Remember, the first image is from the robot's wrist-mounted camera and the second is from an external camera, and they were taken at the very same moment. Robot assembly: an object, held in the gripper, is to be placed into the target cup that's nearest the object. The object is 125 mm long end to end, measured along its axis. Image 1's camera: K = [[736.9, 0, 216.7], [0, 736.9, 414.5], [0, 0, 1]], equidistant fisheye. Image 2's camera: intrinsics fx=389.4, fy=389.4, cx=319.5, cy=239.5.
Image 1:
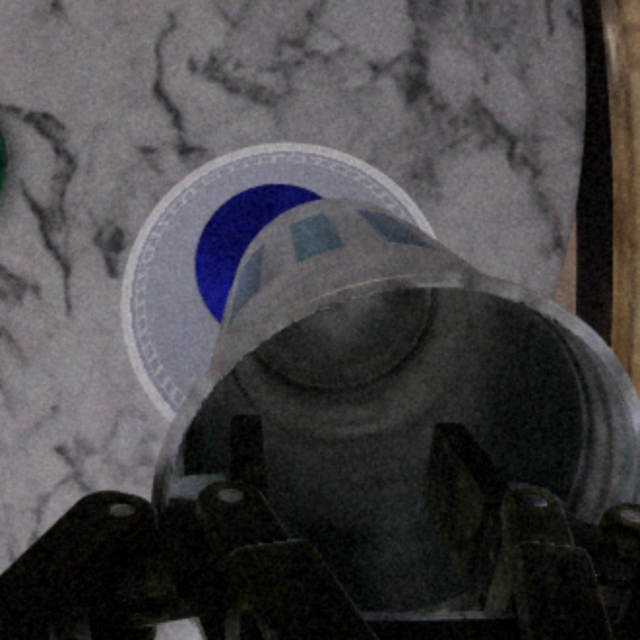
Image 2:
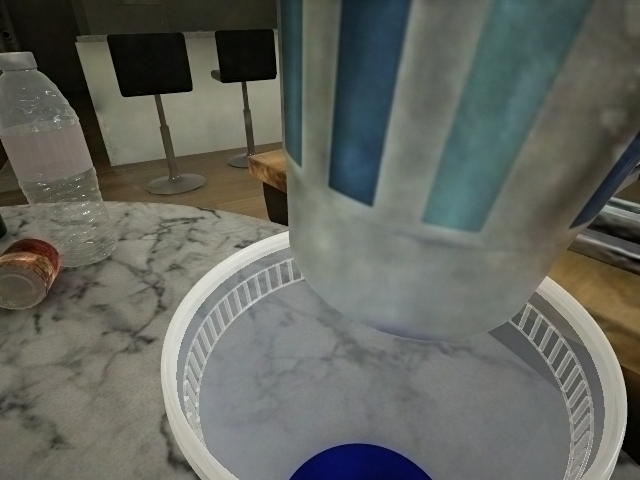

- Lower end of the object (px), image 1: (335, 295)
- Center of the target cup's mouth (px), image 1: (288, 312)
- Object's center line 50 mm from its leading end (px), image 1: (358, 360)
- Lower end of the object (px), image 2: (401, 256)
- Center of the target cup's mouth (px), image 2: (377, 310)
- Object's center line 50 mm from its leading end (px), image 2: (451, 86)
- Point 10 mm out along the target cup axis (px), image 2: (379, 281)
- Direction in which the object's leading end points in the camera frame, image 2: [-0.10, 0.79, 0.60]
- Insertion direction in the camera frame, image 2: [0.03, 0.87, 0.48]
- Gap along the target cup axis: 0.009 m
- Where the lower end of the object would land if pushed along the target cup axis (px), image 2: (398, 280)
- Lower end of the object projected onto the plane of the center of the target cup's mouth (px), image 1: (332, 291)
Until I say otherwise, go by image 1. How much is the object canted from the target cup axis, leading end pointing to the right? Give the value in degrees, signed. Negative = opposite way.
-2
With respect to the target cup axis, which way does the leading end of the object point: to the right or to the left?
Left
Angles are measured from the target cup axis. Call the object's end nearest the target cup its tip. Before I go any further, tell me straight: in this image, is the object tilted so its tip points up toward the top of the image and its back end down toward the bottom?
Yes
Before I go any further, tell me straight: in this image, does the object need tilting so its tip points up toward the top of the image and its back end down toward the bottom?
No
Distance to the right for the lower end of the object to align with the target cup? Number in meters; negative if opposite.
-0.015
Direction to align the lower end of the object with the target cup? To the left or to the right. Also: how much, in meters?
Left, 0.015 m
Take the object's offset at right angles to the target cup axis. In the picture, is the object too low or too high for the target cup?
It's too high in the picture.
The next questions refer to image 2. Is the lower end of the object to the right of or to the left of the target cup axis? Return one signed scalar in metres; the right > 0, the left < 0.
0.006
